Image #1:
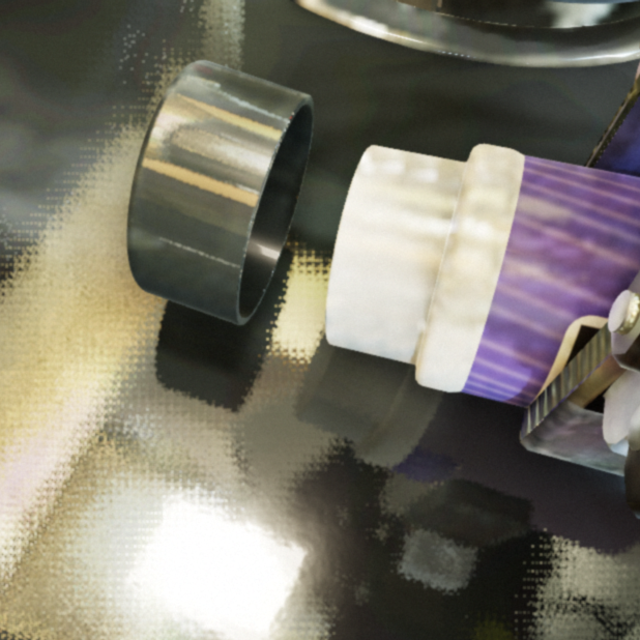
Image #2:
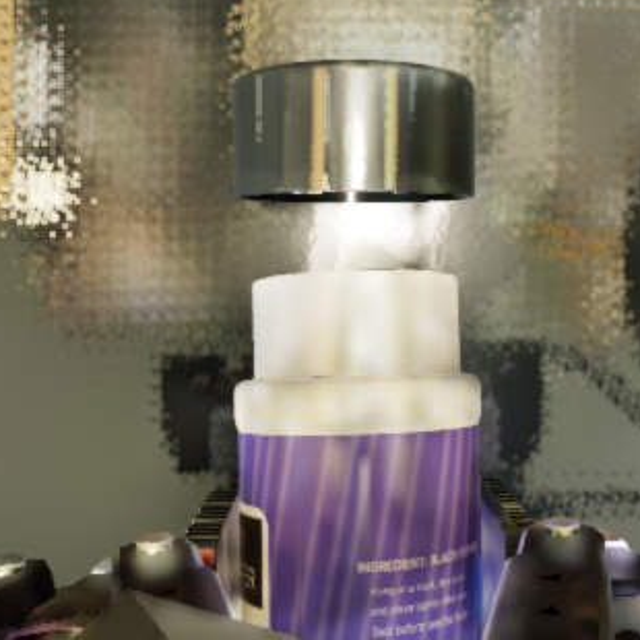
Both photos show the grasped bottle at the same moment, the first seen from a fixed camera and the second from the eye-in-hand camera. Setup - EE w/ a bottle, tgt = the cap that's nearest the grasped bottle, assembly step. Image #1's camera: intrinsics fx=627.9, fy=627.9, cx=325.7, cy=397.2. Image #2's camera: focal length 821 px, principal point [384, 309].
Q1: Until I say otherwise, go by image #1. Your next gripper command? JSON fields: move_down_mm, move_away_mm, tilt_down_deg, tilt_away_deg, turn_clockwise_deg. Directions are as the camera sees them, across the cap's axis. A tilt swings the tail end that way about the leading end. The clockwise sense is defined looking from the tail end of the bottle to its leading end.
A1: {"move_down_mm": -1.0, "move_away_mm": -1.5, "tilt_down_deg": 7, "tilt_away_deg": 7, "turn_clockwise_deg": 0}
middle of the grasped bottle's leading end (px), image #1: [351, 248]
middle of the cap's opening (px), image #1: [276, 216]
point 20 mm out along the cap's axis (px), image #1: [374, 251]
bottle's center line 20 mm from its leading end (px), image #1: [452, 270]
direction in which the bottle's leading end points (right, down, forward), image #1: [-0.96, -0.25, 0.14]
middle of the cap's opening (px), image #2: [354, 197]
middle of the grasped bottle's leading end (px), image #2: [355, 281]
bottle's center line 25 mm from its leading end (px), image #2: [358, 415]
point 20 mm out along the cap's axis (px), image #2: [354, 305]
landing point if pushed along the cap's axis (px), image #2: [355, 198]
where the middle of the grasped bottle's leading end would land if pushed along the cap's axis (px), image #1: [276, 222]
